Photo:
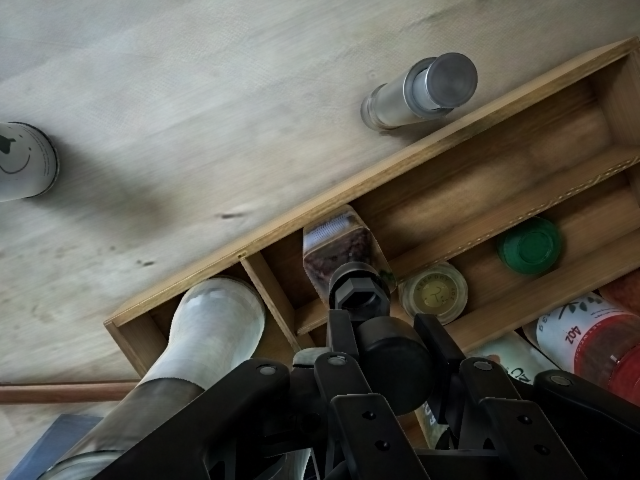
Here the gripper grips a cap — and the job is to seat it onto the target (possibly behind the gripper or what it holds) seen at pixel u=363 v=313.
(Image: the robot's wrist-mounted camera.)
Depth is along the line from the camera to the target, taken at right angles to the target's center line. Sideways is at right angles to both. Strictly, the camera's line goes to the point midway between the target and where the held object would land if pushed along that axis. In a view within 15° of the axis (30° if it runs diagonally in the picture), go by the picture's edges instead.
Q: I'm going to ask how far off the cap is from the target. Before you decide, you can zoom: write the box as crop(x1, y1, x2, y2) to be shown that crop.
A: crop(290, 270, 460, 440)
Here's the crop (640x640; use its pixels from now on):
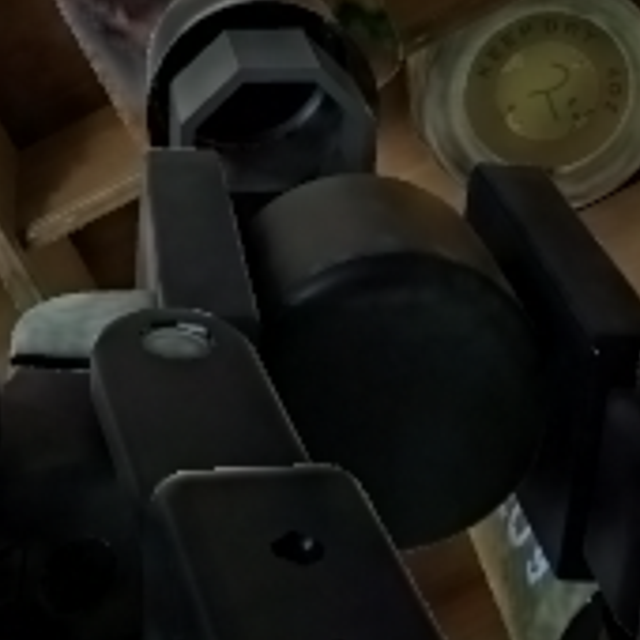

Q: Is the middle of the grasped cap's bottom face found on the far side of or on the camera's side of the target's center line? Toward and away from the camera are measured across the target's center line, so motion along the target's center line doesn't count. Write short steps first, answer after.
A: Leading end at (353, 308), target at (278, 162)
Gap along the axis ≈ 22.7 mm
Pushed straight on, it lands at (315, 211)
Its miss has a component of 58.7 px away from the camera
Scale that way ≈ 8.89 px/mm
Offset = 58.7 / 8.89 = 6.6 mm
Final answer: far side

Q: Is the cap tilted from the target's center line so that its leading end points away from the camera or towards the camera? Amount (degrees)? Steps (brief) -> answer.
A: If it were straight, the cap would be seen about 28° from end-on
It's seen about 29° from end-on
Its rear end leans 29 - 28 = 1° away from the camera, so its leading end points towards the camera
Final answer: towards, 1 degree

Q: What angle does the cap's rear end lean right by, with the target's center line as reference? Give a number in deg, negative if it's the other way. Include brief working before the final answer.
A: Leading end at (353, 308)
10 mm back along its center line: (374, 362)
If it were straight, that would be at (373, 361)
The difference has a component of 0.4 px right
At about 11.54 px/mm, that's 0.4 / 11.54 = 0.0 mm
Its rear end leans asin(0.0 / 10) = 0° that way
Final answer: 0

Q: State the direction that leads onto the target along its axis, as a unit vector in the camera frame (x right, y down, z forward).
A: [-0.04, -0.21, 0.98]

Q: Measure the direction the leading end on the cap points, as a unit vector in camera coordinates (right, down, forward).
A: [-0.04, -0.22, 0.97]

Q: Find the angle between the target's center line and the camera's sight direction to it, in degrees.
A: 23 degrees

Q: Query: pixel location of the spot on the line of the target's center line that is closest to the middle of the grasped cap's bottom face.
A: (310, 253)

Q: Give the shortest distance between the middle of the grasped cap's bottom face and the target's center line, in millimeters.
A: 6.9 mm
